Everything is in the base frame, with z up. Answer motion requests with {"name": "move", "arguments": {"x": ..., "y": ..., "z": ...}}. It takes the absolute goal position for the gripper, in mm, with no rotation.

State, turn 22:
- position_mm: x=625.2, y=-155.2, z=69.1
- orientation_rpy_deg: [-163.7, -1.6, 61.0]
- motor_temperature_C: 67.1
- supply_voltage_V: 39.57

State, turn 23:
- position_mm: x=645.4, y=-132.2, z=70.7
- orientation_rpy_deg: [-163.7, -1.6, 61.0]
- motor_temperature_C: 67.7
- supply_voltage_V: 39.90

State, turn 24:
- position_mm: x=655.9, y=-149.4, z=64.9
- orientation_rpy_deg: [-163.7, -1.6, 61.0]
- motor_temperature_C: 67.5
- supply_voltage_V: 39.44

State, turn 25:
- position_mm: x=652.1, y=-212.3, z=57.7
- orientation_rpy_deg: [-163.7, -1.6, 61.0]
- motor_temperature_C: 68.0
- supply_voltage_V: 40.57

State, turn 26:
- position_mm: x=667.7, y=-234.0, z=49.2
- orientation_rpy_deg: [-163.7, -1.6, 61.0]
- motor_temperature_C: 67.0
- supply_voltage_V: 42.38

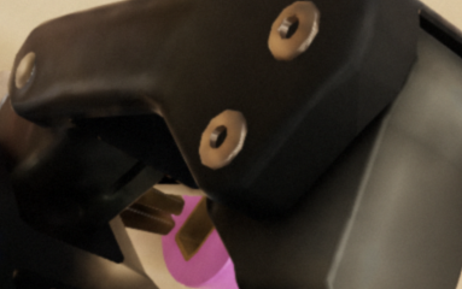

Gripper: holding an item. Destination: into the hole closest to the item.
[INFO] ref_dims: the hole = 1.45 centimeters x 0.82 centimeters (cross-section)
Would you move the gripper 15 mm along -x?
{"name": "move", "arguments": {"x": 652.7, "y": -234.0, "z": 49.2}}

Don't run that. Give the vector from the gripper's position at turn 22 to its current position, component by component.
x=42.5, y=-78.8, z=-19.9
